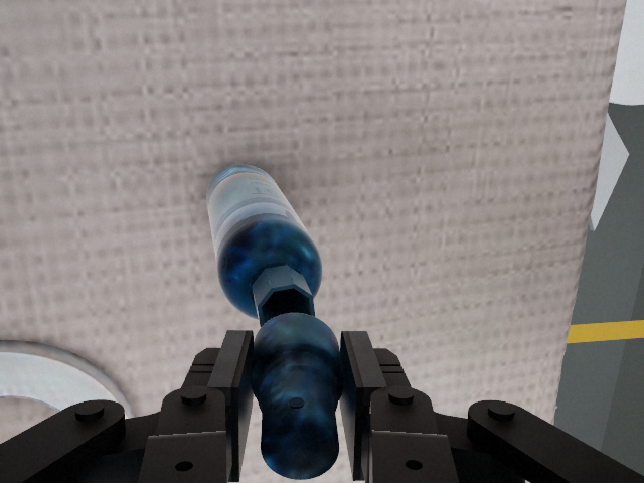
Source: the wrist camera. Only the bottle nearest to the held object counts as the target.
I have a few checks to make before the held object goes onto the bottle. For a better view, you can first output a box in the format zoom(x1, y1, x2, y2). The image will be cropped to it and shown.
zoom(140, 183, 440, 483)
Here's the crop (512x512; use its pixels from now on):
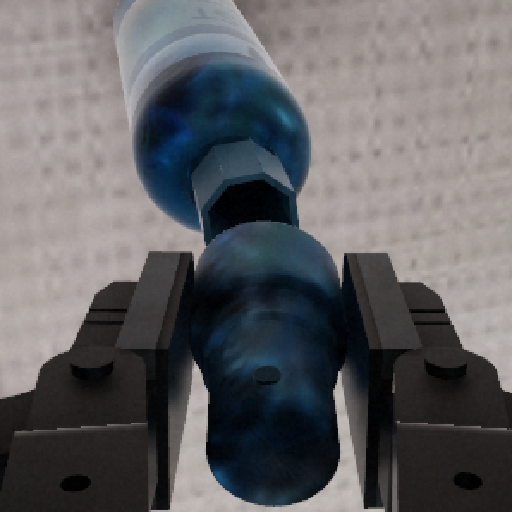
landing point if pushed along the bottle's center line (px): (248, 231)
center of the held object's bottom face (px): (267, 283)
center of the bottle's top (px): (250, 220)
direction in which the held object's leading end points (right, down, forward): [-0.03, -0.35, 0.94]

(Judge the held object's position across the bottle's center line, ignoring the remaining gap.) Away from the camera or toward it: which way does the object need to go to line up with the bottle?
toward
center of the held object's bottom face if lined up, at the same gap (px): (269, 270)
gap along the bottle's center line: 19.1 mm

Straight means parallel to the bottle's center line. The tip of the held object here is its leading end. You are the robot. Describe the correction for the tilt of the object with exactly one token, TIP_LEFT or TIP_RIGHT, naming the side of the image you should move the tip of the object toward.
TIP_LEFT

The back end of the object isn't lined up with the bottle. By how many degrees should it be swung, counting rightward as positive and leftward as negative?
+11°
